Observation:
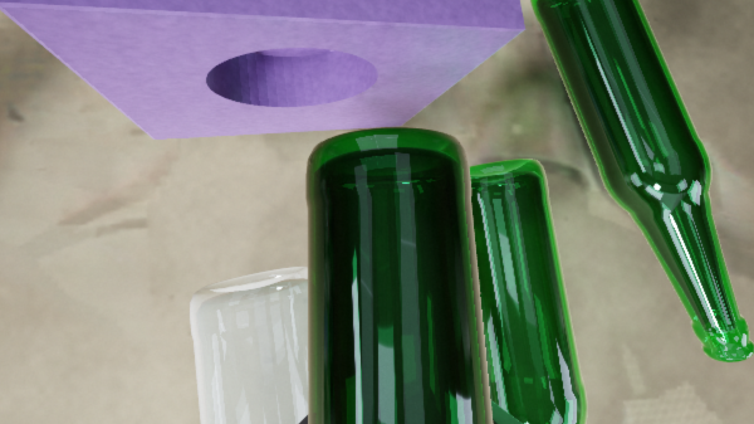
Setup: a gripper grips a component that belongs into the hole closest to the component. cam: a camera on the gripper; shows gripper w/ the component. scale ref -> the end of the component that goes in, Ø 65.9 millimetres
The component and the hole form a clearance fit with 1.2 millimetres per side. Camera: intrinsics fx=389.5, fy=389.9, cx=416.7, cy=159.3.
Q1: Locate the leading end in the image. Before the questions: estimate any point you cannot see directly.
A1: (387, 146)

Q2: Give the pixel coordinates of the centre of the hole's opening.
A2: (297, 83)

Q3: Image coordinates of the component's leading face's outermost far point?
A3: (382, 163)

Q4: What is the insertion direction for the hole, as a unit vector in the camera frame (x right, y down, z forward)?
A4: [-0.14, -0.98, 0.13]

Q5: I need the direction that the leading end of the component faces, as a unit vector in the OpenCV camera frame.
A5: [-0.07, -0.97, 0.23]

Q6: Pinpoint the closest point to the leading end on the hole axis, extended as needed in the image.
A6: (305, 157)

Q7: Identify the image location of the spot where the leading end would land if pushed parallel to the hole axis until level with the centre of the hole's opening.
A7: (377, 73)

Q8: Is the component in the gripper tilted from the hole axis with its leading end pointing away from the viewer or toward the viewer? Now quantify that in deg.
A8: Away, 5°

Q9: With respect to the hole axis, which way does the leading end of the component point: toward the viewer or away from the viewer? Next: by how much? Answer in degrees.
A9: Away, 5°

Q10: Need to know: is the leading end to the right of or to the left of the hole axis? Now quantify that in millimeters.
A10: Right, 34 mm

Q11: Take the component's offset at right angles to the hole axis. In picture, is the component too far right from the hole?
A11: Yes

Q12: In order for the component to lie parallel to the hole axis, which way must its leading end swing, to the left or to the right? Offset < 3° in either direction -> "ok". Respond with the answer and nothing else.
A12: Left
